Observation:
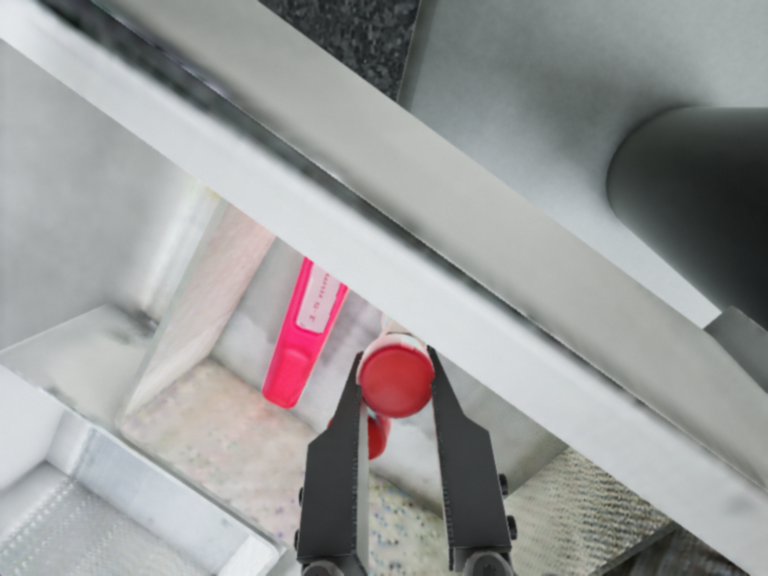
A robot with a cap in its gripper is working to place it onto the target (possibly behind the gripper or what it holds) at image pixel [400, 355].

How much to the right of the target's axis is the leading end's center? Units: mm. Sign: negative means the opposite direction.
0.4
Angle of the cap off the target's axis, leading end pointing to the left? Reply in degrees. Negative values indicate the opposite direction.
4.3
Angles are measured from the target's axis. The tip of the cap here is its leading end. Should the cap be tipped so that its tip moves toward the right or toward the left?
Its tip should move toward the right.
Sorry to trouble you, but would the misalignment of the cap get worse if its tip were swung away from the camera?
Yes
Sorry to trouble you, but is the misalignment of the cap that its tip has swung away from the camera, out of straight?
Yes
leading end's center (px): (396, 368)
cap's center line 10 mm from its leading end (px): (395, 378)
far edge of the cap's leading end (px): (385, 401)
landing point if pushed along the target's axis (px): (401, 355)
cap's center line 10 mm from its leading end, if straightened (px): (390, 386)
